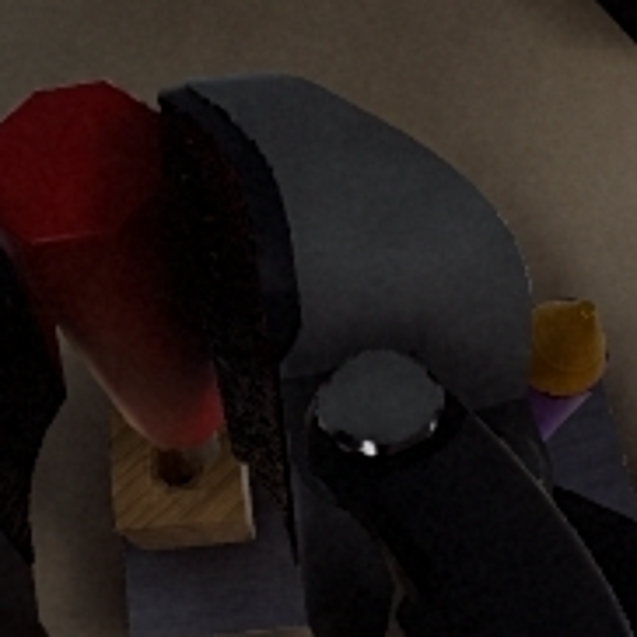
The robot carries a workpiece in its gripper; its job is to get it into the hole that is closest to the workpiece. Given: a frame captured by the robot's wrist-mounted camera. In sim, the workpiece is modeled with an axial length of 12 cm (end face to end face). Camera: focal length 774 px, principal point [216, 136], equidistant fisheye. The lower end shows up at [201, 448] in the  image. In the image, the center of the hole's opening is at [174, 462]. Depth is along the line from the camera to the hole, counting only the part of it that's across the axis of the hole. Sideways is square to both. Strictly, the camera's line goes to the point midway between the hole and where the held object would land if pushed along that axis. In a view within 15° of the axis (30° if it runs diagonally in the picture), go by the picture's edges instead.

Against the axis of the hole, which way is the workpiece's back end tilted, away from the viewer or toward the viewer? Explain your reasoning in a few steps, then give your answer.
Lower end at [201, 448]
50 mm back along its center line: [171, 385]
If it were straight, that would be at [166, 372]
The difference has a component of 13.6 px toward the viewer
At about 5.42 px/mm, that's 13.6 / 5.42 = 2.5 mm
Its back end leans asin(2.5 / 50) = 3° that way, so its lower end points away from the viewer
Answer: Toward

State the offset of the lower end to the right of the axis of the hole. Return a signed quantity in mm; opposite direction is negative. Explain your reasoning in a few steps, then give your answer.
Lower end at [201, 448], hole at [174, 462]
Gap along the axis ≈ 1.9 mm
Pushed straight in, it lands at [202, 450]
Its miss has a component of 30.3 px to the right
Scale that way ≈ 4.32 px/mm
Offset = 30.3 / 4.32 = 7.0 mm
Answer: 7.0
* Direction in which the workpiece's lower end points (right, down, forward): [0.08, 0.58, 0.81]
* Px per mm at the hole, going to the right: 4.3
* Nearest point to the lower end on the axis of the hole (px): [173, 461]
